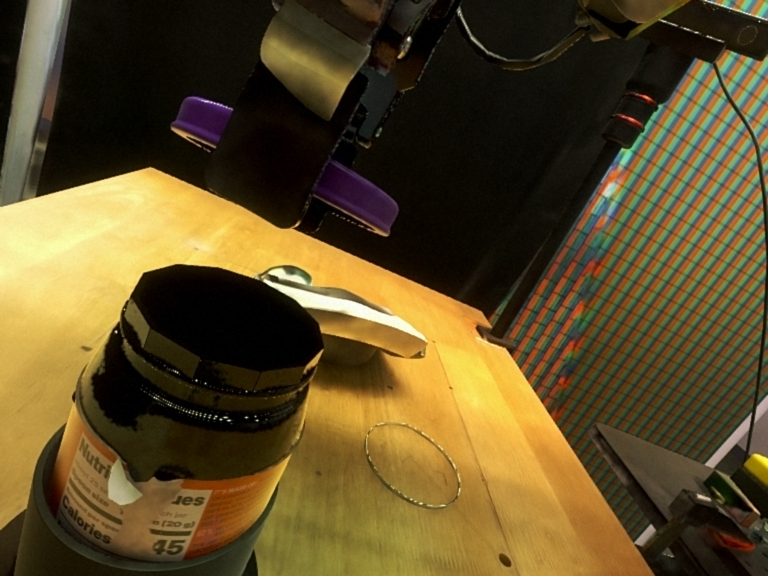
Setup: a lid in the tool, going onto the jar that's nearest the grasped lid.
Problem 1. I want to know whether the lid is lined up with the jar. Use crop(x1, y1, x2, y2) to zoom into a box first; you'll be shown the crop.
crop(80, 90, 490, 500)
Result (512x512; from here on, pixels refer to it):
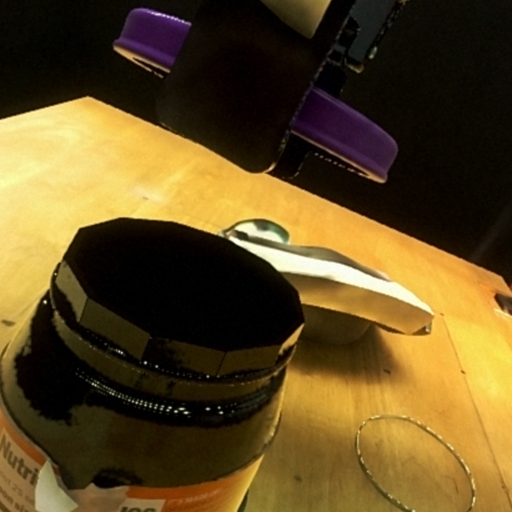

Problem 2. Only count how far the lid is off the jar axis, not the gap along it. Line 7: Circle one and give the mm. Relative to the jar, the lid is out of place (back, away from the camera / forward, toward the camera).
Back, away from the camera, 3 mm

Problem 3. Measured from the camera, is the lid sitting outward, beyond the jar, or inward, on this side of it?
Outward

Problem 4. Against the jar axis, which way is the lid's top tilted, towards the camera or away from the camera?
Away

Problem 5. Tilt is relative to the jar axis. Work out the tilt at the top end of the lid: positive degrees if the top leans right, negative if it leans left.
+3°

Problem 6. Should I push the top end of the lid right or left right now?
Left
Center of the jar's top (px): [196, 275]
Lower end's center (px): [258, 121]
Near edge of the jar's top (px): [170, 340]
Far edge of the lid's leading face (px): [255, 125]
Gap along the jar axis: 42 mm
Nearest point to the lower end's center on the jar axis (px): [256, 123]
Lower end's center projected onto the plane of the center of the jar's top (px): [198, 271]
